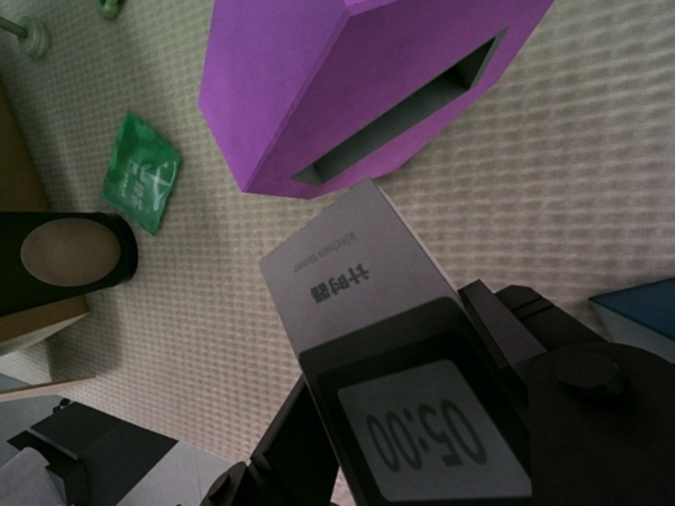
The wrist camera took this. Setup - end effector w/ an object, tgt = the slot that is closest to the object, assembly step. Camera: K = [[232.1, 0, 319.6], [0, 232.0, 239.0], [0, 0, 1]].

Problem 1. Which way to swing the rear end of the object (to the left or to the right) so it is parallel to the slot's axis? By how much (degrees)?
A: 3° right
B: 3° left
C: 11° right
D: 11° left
B
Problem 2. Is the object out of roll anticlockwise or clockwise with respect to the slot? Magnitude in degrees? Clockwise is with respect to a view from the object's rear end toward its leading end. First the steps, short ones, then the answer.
Across its leading end, its midline runs from (275, 262) to (378, 185)
Matched to the slot, that would run from (273, 261) to (379, 186)
So it's rolled about 3° anticlockwise
So: Anticlockwise, 3°
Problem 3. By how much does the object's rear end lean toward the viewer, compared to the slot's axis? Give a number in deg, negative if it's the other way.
18
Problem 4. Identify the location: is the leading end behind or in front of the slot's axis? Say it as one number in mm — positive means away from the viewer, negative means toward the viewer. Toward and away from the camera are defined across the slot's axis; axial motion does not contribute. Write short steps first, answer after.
Leading end at (321, 227), slot at (383, 131)
Gap along the axis ≈ 16.7 mm
Pushed straight in, it lands at (302, 191)
Its miss has a component of 9.0 px away from the viewer
Scale that way ≈ 0.83 px/mm
Offset = 9.0 / 0.83 = 10.8 mm
So: 10.8
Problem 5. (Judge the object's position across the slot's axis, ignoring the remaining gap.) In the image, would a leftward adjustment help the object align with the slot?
No
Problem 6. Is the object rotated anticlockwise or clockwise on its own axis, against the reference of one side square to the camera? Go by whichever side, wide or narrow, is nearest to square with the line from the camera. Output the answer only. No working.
Anticlockwise
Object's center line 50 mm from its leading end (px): (386, 355)
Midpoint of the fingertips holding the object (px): (398, 359)
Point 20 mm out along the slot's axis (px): (413, 185)
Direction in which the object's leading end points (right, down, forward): [-0.42, -0.83, 0.36]
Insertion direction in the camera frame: [-0.46, -0.89, 0.06]
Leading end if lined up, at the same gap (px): (408, 176)
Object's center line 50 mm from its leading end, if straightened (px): (380, 342)
